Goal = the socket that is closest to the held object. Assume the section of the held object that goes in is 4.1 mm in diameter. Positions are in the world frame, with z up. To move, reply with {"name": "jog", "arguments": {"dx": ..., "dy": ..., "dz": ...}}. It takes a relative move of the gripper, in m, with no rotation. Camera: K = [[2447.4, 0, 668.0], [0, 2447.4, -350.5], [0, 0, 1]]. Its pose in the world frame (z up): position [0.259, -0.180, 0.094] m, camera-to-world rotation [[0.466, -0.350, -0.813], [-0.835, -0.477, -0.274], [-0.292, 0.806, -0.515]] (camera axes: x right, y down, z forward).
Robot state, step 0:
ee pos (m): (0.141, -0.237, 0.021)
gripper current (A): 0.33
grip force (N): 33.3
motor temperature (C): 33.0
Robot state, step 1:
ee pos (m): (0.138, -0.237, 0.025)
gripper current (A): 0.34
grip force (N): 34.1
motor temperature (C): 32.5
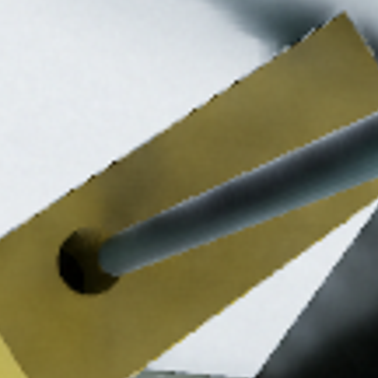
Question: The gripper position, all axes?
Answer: (0.138, -0.237, 0.025)
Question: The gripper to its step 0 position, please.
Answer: {"name": "jog", "arguments": {"dx": 0.003, "dy": 0.000, "dz": -0.004}}
